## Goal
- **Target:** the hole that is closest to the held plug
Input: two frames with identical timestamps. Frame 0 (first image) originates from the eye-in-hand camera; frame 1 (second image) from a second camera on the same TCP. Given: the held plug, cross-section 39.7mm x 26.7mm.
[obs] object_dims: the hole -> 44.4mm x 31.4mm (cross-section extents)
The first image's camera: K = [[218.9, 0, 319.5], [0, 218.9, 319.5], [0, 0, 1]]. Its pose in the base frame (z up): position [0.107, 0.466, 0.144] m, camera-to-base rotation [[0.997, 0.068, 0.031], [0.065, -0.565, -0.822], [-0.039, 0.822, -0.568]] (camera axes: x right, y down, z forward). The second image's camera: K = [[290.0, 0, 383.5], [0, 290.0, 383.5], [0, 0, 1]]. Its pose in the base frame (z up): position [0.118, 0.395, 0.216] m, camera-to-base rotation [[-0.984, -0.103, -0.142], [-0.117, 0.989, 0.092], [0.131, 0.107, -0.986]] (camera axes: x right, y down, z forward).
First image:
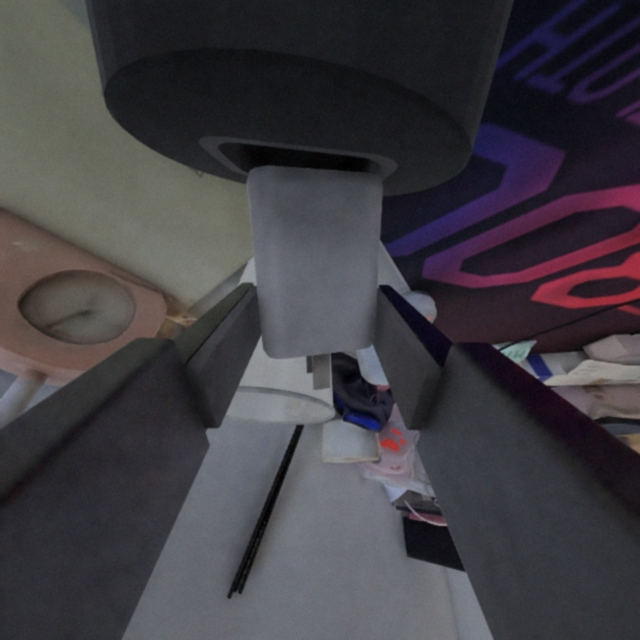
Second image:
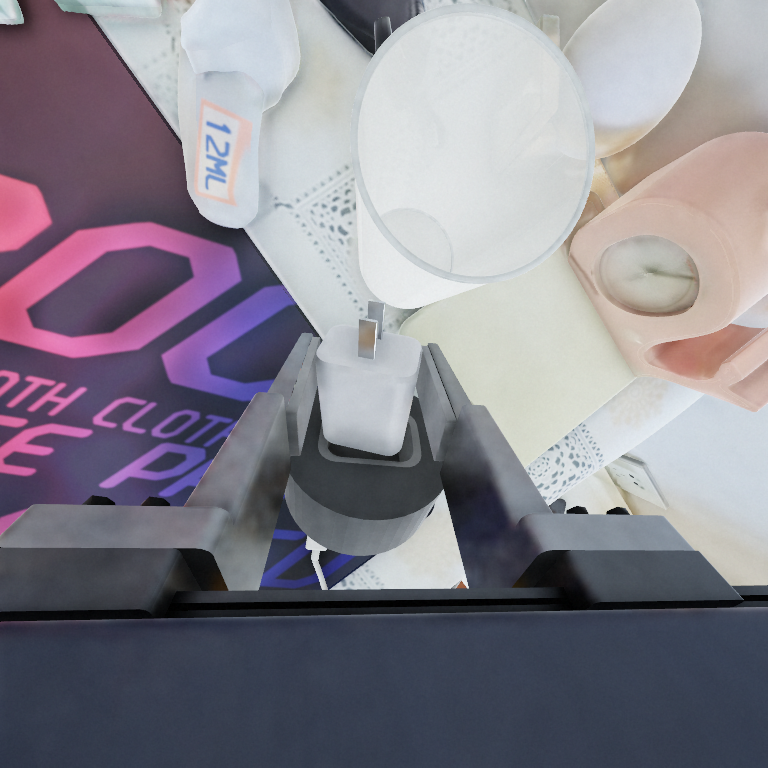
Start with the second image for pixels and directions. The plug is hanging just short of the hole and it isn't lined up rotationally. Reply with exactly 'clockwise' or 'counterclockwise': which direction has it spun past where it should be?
clockwise

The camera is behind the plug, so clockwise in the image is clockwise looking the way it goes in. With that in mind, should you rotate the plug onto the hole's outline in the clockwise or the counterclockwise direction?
Rotate it in the counterclockwise direction.

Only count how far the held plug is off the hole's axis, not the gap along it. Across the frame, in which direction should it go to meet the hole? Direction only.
right

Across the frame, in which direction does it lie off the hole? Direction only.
left

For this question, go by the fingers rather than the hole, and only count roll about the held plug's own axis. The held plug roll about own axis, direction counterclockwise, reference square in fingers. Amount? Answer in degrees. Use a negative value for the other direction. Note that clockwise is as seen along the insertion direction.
-14

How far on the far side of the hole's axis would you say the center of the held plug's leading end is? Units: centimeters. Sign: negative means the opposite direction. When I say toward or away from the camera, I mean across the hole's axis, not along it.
-0.11

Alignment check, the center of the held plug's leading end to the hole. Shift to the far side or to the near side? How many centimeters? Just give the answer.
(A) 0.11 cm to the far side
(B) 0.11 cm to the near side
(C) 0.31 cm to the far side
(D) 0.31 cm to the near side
A

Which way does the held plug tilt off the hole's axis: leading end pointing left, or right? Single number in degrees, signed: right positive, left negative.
5

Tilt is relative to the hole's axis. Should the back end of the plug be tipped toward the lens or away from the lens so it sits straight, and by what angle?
Away from the lens, 6°

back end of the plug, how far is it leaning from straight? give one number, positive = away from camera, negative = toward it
-6°
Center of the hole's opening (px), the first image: (302, 168)
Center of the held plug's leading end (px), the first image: (312, 181)
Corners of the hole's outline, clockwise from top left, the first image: (206, 139), (388, 160), (363, 187), (245, 174)
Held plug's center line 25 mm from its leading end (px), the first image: (314, 263)
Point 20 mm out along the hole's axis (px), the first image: (299, 237)
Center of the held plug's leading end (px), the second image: (365, 430)
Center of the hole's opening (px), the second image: (371, 434)
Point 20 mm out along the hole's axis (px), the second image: (377, 407)
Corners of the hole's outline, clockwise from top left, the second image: (331, 408), (409, 416), (415, 463), (324, 455)
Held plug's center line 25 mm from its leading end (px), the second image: (367, 397)
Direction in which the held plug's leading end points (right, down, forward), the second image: [-0.08, 0.70, 0.71]
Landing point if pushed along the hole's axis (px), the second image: (364, 434)
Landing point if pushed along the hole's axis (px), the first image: (313, 169)

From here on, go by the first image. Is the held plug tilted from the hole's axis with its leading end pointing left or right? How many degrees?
6° left

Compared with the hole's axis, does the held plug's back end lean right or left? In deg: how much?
6° right
